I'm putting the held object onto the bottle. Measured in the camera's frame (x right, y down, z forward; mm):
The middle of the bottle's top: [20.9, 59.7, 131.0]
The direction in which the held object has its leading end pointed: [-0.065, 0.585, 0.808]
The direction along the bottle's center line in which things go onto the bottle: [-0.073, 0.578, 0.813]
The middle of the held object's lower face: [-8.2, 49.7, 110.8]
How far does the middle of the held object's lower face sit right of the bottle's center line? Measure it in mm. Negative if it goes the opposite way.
-31

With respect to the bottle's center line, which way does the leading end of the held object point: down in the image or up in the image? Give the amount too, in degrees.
0°

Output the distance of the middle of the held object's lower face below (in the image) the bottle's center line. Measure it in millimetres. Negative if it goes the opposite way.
+4
